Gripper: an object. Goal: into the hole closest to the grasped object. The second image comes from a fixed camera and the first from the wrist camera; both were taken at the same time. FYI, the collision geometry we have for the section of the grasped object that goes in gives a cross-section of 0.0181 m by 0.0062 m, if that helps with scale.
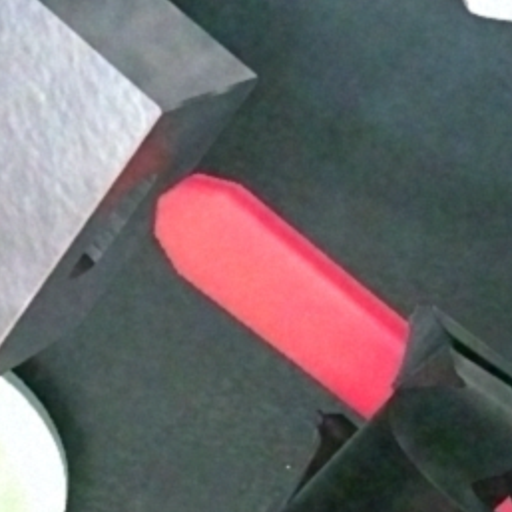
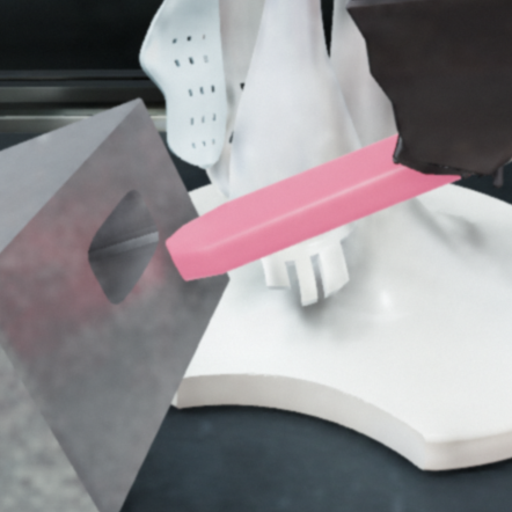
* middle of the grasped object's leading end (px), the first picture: (169, 192)
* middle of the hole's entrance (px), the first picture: (112, 227)
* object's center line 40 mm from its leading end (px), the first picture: (358, 357)
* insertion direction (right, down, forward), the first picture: [-0.72, -0.64, 0.25]
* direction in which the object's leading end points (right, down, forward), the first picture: [-0.73, -0.62, 0.30]
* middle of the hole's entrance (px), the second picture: (125, 245)
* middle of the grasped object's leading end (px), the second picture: (175, 254)
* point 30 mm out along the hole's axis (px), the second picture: (304, 190)
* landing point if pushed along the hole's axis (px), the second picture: (162, 258)
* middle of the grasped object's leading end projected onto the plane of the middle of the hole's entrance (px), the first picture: (157, 182)
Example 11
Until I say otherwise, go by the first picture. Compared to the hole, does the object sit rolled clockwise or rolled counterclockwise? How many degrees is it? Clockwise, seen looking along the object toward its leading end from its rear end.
0°
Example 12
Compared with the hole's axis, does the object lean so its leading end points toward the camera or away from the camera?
away
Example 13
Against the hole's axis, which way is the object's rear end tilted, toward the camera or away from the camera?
toward
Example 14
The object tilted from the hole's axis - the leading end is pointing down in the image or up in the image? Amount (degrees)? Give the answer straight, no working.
down, 1°
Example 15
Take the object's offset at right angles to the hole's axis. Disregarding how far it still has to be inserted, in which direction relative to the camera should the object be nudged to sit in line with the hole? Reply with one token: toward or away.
toward
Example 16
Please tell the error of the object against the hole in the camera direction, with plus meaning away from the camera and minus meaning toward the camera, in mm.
+2 mm
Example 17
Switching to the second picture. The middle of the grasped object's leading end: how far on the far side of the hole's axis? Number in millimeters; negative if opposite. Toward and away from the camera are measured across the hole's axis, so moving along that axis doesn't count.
10
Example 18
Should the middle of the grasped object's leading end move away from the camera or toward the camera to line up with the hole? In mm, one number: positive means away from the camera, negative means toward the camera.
-10
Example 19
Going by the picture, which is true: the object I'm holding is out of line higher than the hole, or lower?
lower
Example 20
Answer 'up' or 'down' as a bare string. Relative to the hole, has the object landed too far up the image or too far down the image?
down
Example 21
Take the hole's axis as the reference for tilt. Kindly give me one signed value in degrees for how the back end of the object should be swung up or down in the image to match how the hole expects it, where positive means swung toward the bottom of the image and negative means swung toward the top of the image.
+3°
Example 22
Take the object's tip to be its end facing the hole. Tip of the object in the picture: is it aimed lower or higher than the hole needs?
lower
